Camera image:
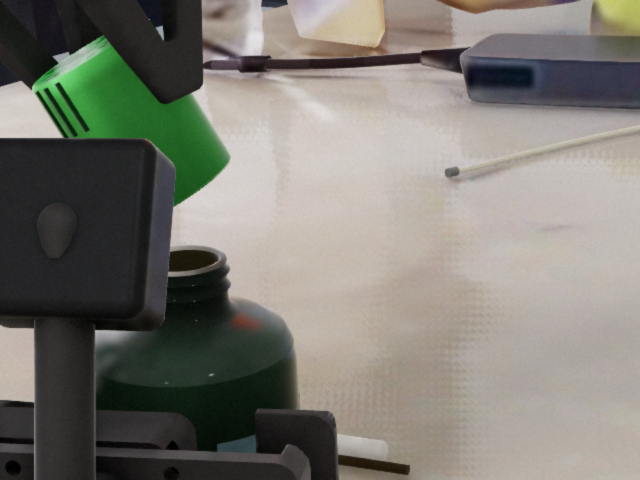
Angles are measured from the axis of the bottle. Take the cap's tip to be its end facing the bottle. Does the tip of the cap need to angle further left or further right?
Further left
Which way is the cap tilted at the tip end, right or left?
Right
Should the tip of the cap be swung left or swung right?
It should be swung left.
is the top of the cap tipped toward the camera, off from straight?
no
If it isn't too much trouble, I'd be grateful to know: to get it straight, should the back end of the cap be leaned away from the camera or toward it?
Toward
